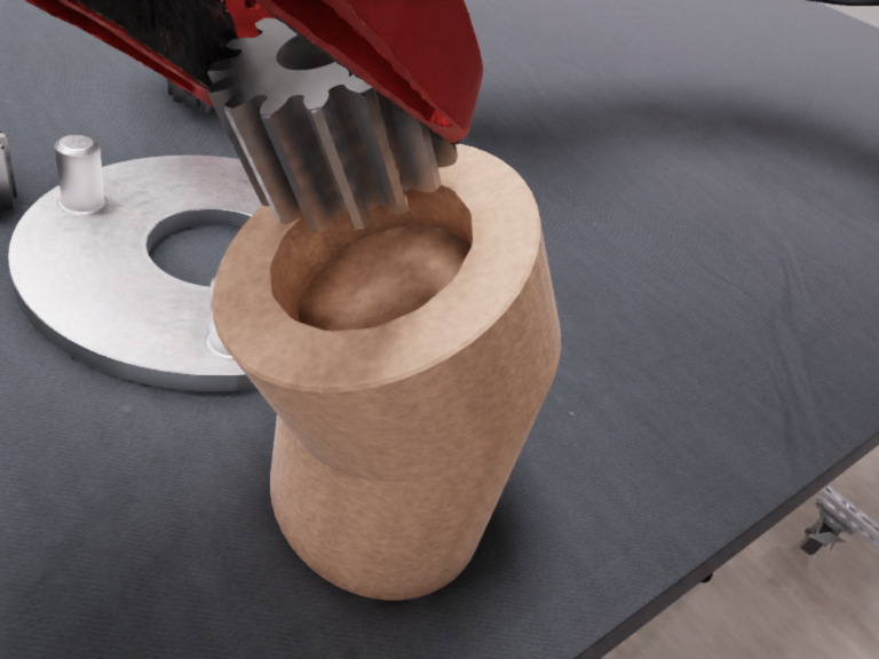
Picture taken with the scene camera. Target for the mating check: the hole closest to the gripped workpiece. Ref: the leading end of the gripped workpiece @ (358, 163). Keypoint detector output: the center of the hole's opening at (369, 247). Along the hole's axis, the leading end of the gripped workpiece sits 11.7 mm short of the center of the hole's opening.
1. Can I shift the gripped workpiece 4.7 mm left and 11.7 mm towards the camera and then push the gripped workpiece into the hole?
Not yet. Tilt the gripped workpiece's rear end 3.4° left, pivoting on its leading end. Then make that move, and push it straight in.
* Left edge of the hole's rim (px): (270, 289)
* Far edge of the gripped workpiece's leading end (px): (335, 115)
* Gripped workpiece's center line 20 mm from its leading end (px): (327, 75)
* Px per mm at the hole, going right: 4.8
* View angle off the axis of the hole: 49.6°
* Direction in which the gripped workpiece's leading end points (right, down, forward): [0.19, 0.64, 0.74]
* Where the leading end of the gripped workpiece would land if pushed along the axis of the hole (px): (375, 206)
